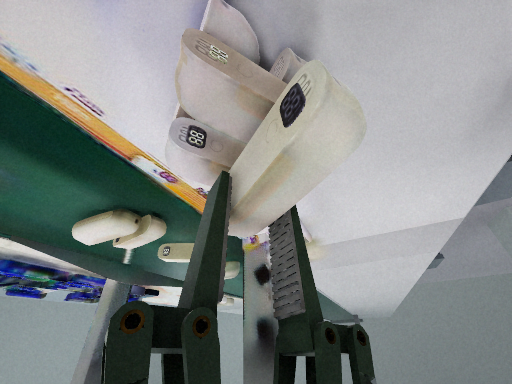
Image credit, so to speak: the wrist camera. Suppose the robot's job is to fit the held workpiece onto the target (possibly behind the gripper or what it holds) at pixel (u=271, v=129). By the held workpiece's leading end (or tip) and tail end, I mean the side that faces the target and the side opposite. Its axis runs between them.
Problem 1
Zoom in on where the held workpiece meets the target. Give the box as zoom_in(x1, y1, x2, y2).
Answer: zoom_in(130, 0, 420, 290)
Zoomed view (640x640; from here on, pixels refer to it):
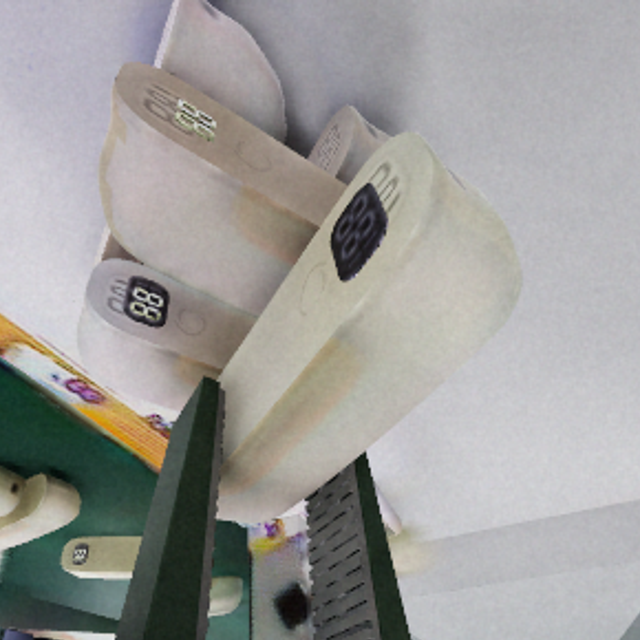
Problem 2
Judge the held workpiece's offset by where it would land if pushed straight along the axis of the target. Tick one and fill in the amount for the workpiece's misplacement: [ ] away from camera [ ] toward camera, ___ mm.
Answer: Away from camera, 12.4 mm
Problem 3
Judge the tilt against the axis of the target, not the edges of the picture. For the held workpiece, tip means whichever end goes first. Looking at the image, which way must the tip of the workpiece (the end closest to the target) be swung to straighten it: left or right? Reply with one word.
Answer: right
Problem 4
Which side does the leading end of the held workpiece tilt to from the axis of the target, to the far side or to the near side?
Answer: far side
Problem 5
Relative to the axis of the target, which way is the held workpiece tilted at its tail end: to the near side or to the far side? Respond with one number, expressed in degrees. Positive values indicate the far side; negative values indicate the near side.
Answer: -3.0
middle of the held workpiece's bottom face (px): (300, 341)
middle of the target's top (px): (313, 285)
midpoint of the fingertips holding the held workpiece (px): (270, 437)
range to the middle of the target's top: 12.5 cm
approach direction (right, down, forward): [-0.04, -0.82, 0.58]
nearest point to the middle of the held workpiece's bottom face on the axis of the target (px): (315, 303)
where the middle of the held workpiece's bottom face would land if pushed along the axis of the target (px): (298, 323)
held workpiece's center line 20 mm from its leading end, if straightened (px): (305, 398)
